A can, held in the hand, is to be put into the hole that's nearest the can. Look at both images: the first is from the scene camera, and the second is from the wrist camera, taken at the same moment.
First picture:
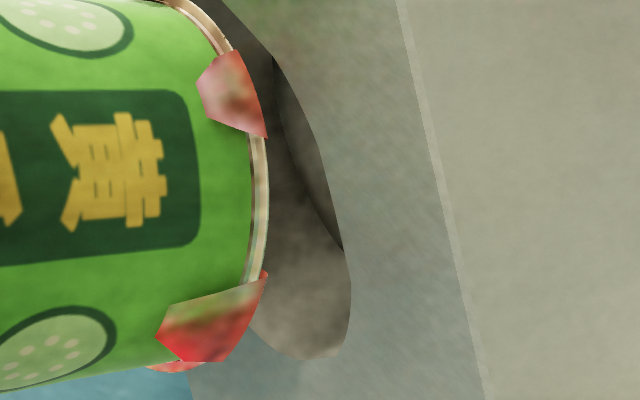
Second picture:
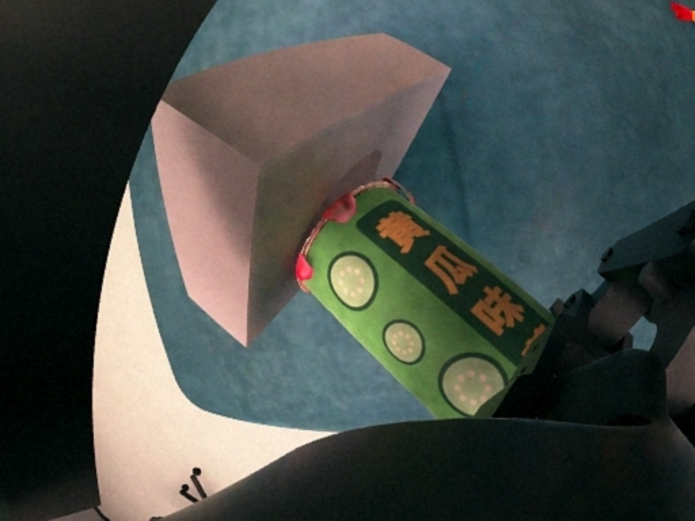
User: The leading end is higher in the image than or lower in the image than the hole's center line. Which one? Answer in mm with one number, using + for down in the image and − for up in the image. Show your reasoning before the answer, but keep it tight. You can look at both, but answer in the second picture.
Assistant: Leading end at (352, 238), hole at (339, 211)
Gap along the axis ≈ 12.9 mm
Pushed straight in, it lands at (331, 223)
Its miss has a component of 14.5 px down in the image
Scale that way ≈ 2.01 px/mm
Offset = 14.5 / 2.01 = 7.2 mm
So: +7.2
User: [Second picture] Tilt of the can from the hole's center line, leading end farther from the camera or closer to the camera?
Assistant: farther
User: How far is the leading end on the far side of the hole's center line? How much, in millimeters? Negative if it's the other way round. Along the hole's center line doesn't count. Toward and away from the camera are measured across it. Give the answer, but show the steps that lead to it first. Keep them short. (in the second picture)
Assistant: The second picture: leading end at (352, 238), hole at (339, 211)
The first picture: leading end at (156, 183), hole at (240, 182)
Let g be the gap along the axis, d the offset away from the second picture's camera, and s the offset downward in the second picture
s ≈ 7.2 mm
In the second picture it looks 13.1 mm out along the axis: 0.98 g + 0.21 d = 13.1
In the first picture it looks -5.1 mm across the axis (down is positive): 0.48 d - 0.88 s = -5.1
Solving: g = 12.8 mm, d = 2.6 mm
So: +2.6
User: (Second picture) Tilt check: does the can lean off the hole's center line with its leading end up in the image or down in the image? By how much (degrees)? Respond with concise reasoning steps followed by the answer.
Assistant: Leading end at (352, 238)
50 mm back along its center line: (429, 305)
If it were straight, that would be at (434, 298)
The difference has a component of 7.0 px down in the image
At about 2.15 px/mm, that's 7.0 / 2.15 = 3.3 mm
Its tail end leans asin(3.3 / 50) = 4° that way, so its leading end points up in the image
So: up, 4 deg
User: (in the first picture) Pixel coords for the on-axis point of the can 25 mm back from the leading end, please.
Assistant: (28, 192)
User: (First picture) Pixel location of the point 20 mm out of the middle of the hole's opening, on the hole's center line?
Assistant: (139, 220)
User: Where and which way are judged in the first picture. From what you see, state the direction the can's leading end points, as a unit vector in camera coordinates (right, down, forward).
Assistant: [0.75, -0.07, 0.66]
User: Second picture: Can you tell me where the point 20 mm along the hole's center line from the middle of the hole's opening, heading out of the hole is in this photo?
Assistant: (372, 234)
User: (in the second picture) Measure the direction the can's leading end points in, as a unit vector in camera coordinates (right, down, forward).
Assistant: [-0.66, -0.61, 0.43]
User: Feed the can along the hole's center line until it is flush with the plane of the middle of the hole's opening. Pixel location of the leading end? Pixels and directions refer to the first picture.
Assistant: (219, 160)
